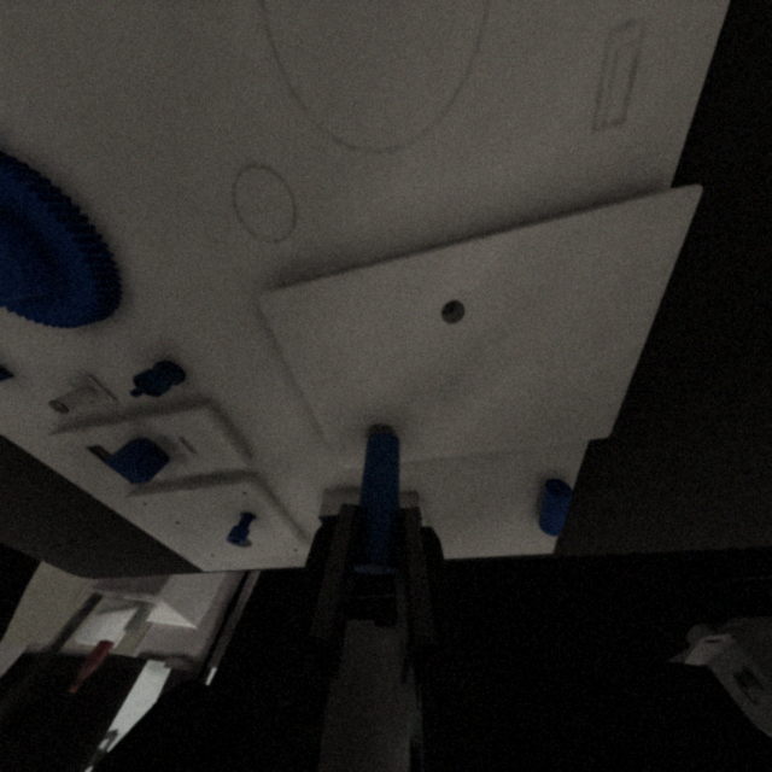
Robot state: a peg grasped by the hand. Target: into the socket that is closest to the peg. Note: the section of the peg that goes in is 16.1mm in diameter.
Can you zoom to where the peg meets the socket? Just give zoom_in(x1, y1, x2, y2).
zoom_in(240, 370, 500, 630)
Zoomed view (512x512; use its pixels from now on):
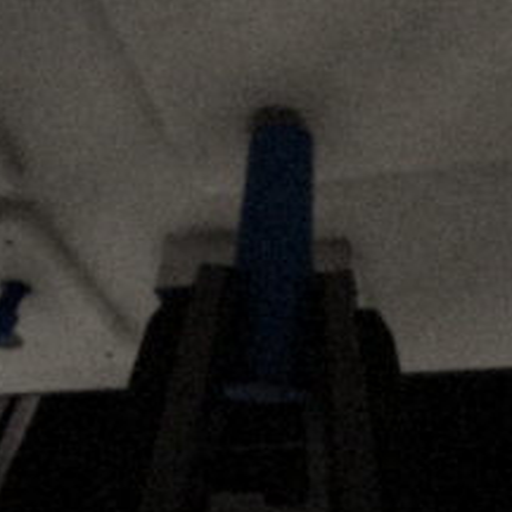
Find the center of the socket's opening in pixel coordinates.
(276, 129)
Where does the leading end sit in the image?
(282, 139)
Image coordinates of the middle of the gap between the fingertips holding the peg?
(269, 334)
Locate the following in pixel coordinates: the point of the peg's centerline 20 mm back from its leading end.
(277, 218)
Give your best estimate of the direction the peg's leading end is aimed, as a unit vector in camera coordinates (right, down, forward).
[0.04, -0.67, 0.74]
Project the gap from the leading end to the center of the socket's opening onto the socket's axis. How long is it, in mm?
12.2 mm
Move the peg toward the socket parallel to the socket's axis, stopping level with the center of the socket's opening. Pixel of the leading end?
(284, 106)
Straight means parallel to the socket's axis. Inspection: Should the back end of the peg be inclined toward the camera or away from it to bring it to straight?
The back end should be inclined 10° toward the camera.
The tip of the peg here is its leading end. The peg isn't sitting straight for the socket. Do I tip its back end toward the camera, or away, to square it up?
Toward
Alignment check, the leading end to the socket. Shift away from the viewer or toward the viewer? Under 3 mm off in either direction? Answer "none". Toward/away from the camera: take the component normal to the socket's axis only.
Away
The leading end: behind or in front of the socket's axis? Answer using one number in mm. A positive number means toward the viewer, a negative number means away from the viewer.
+8.5
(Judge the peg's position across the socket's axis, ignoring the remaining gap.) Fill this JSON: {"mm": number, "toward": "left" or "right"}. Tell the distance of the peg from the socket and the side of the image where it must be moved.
{"mm": 1.7, "toward": "left"}
